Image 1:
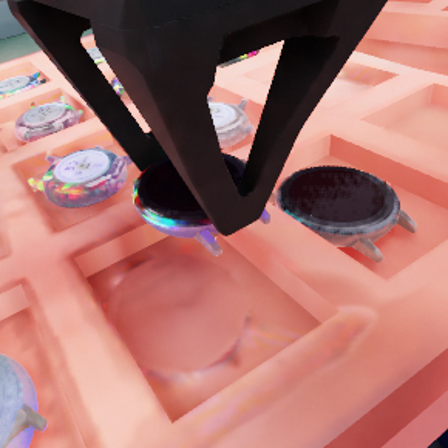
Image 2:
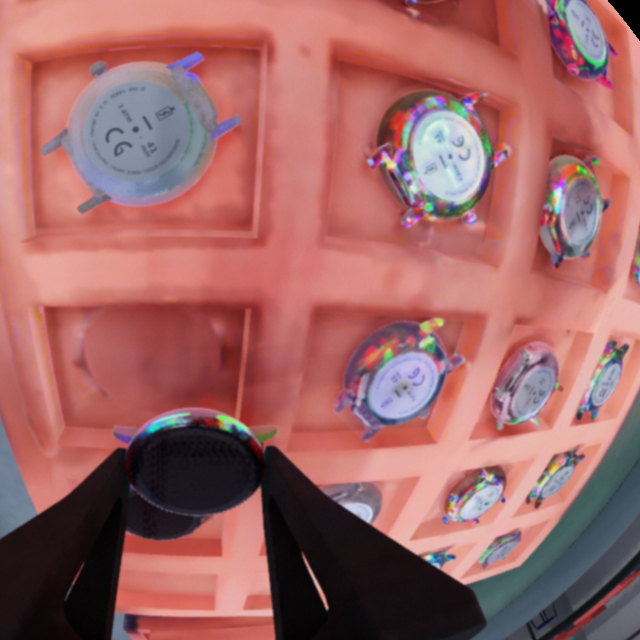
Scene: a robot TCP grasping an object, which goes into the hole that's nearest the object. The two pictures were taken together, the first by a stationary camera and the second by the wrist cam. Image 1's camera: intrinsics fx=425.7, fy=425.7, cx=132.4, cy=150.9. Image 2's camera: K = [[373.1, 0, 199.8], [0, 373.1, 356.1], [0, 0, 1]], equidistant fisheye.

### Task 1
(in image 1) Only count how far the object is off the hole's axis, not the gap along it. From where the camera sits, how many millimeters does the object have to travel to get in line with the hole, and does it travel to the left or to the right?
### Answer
5.6 mm, to the left
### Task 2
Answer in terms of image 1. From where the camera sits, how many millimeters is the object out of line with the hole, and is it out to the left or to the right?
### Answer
5.6 mm, to the right
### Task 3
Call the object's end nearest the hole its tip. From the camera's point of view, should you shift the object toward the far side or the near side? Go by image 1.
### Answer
The near side
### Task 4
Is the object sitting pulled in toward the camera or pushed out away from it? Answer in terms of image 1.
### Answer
Pushed out away from the camera, 25.1 mm.
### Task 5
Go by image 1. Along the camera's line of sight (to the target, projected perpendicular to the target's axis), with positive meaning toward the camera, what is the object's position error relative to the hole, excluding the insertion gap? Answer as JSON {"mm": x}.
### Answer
{"mm": -25.1}
